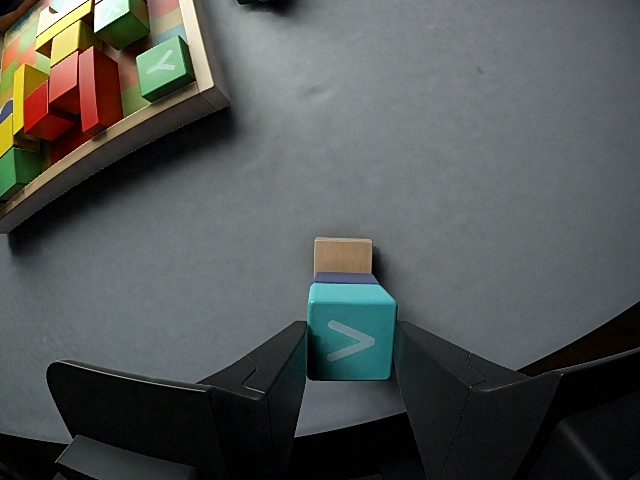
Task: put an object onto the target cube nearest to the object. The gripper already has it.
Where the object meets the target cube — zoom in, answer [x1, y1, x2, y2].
[280, 250, 420, 390]
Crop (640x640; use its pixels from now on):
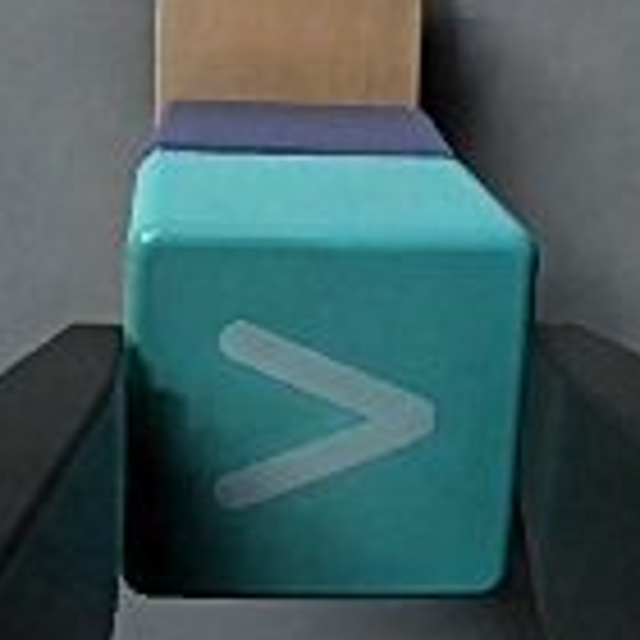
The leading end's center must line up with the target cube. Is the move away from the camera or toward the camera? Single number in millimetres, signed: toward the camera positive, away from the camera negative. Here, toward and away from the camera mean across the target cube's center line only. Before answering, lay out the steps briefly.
Leading end at (297, 311), target cube at (296, 305)
Gap along the axis ≈ 3.0 mm
Pushed straight on, it lands at (296, 301)
Its miss has a component of 3.4 px toward the camera
Scale that way ≈ 10.35 px/mm
Offset = 3.4 / 10.35 = 0.3 mm
Final answer: -0.3
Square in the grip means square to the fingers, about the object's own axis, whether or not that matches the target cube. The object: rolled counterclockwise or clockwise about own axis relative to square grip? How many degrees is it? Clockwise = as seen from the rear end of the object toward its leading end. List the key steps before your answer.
Across its leading end, its midline runs from (134, 307) to (457, 312)
Square in the fingers, that would run from (134, 309) to (457, 309)
So it's rolled about 1° clockwise
Final answer: Clockwise, 1°
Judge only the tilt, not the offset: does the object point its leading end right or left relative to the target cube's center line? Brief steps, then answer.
Leading end at (297, 311)
20 mm back along its center line: (317, 384)
If it were straight, that would be at (303, 385)
The difference has a component of 13.9 px right
At about 13.01 px/mm, that's 13.9 / 13.01 = 1.1 mm
Its rear end leans asin(1.1 / 20) = 3° that way, so its leading end points left
Final answer: Left
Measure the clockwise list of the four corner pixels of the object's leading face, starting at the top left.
(138, 148), (467, 155), (446, 459), (131, 456)
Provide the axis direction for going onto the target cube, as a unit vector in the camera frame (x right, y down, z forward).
[0.05, -0.05, 1.00]
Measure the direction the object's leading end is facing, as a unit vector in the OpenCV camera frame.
[0.00, -0.05, 1.00]
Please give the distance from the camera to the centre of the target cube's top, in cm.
13.8 cm
